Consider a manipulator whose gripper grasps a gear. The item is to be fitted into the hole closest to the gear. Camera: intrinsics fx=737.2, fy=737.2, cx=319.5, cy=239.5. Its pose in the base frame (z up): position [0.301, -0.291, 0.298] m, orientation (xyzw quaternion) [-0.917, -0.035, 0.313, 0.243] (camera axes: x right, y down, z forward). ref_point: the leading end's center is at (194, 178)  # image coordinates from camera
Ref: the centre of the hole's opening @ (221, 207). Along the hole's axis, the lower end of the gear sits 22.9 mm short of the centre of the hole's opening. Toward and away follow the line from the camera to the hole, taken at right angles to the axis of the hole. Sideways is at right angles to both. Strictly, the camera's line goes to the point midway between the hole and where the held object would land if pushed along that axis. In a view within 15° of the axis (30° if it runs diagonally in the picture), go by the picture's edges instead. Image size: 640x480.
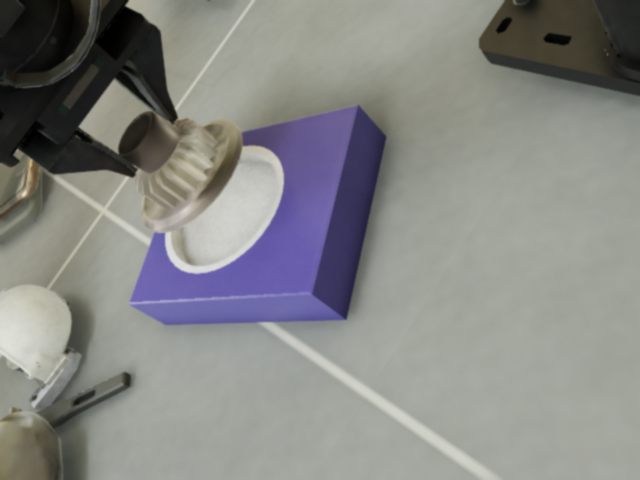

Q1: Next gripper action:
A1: Tilt the gear's back end 8° toward the camera, pivoting on its leading end. Shift the gear 3.7 mm down in the image and 7.5 mm toward the camera. Then push it straight in.
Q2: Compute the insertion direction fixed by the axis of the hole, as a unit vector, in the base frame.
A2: [0.00, 0.00, -1.00]
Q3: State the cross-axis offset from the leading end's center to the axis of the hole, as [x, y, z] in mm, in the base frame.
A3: [4.3, -7.1, 0.0]
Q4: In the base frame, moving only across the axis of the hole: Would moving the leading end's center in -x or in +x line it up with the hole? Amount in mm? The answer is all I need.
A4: +x, 4.3 mm
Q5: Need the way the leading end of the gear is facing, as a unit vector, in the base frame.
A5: [0.12, -0.08, -0.99]
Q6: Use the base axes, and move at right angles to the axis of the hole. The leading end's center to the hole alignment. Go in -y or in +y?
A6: -y
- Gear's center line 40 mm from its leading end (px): (143, 138)
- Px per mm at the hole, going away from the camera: 1.0
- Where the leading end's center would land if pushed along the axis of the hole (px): (219, 198)
